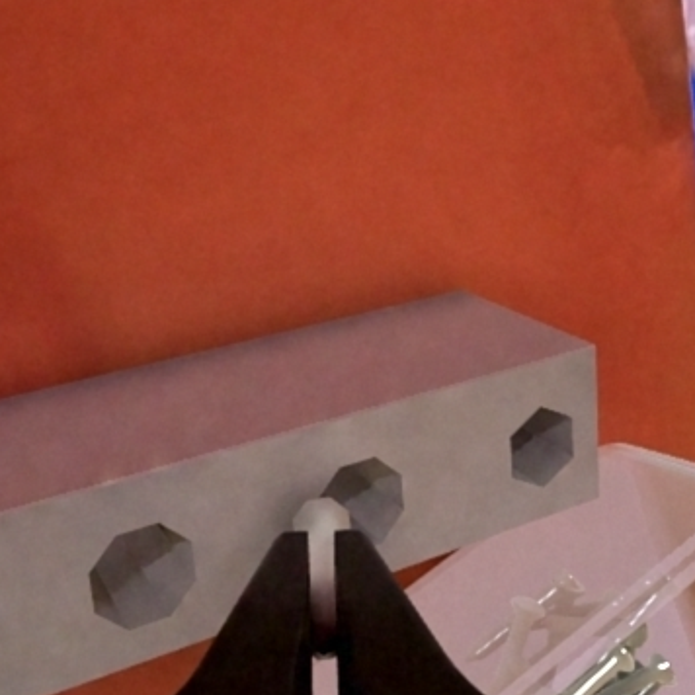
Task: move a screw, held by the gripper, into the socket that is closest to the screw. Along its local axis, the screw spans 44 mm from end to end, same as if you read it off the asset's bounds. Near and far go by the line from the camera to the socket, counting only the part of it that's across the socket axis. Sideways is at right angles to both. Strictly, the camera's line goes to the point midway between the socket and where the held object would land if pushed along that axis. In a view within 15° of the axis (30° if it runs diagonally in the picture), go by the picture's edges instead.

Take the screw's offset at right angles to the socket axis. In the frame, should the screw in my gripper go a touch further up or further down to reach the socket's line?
up

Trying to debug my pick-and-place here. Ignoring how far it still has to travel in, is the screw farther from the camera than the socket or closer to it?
Closer

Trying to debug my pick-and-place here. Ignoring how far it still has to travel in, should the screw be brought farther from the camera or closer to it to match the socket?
Farther

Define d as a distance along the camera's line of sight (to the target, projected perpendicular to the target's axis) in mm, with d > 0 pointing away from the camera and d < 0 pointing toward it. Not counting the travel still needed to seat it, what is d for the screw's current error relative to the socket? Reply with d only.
-5

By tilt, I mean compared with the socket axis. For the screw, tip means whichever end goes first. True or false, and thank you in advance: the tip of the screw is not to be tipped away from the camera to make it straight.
True

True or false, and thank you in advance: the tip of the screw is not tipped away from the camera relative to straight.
False
